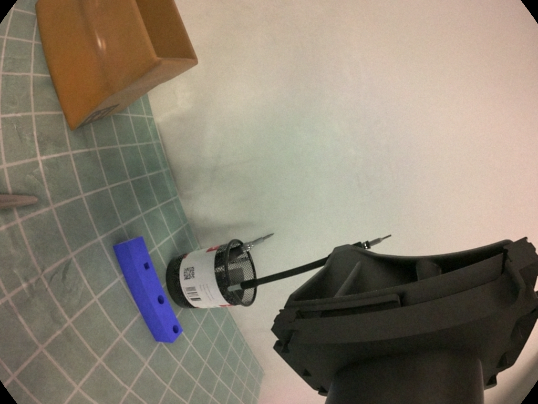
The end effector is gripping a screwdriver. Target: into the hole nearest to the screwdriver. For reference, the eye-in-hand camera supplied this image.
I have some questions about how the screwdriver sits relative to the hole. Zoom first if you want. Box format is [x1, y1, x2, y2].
[150, 220, 300, 370]
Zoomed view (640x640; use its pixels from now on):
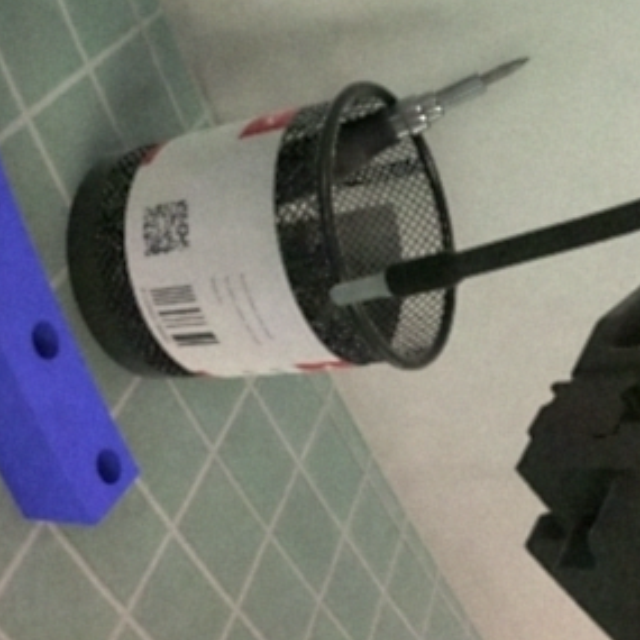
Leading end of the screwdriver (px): (334, 296)
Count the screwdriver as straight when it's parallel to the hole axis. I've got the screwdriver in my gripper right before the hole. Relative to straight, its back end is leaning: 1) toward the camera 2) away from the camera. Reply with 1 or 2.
1
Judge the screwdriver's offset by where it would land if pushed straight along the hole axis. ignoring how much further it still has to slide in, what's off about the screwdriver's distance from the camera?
it's too far
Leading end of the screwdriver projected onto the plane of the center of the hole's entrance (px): (50, 324)
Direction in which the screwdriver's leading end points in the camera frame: [-0.86, 0.39, 0.33]
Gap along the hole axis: 85 mm
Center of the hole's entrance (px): (45, 340)
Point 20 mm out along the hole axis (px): (102, 337)
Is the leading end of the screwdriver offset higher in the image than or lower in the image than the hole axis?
Higher
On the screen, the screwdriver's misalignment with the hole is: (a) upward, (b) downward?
(a) upward
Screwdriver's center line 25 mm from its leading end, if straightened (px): (441, 280)
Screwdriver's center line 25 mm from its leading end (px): (429, 271)
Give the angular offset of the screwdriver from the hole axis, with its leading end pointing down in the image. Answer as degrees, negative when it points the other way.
5
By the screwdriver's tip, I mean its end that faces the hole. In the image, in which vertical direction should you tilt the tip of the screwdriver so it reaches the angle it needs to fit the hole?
Up
